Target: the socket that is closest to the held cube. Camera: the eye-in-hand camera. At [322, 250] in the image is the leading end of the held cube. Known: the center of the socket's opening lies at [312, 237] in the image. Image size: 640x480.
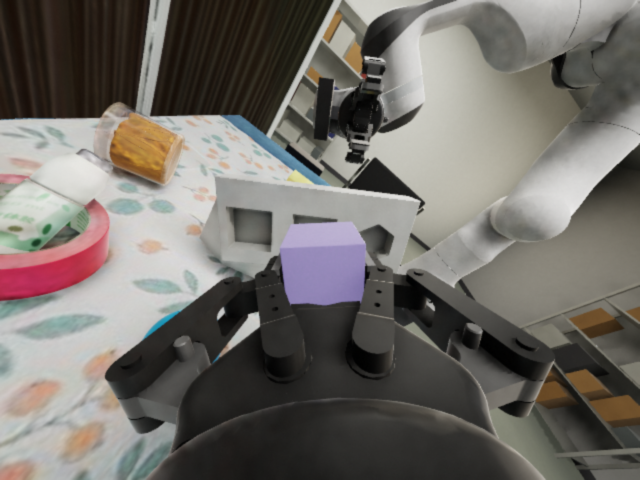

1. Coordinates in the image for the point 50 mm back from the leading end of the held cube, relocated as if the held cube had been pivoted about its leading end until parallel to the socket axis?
[324, 285]

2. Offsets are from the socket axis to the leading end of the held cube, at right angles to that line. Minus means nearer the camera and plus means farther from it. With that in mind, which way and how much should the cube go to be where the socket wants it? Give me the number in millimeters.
+13 mm

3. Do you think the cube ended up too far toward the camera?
Yes

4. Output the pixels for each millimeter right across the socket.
0.8

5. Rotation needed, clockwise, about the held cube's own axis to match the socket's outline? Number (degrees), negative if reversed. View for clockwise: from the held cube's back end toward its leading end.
9

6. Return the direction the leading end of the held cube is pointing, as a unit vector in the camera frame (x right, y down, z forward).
[-0.01, -0.35, 0.94]

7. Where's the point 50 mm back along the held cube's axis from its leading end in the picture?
[324, 283]

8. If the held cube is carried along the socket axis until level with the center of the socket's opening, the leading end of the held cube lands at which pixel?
[321, 227]

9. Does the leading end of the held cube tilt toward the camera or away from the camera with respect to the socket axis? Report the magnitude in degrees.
Away, 2°
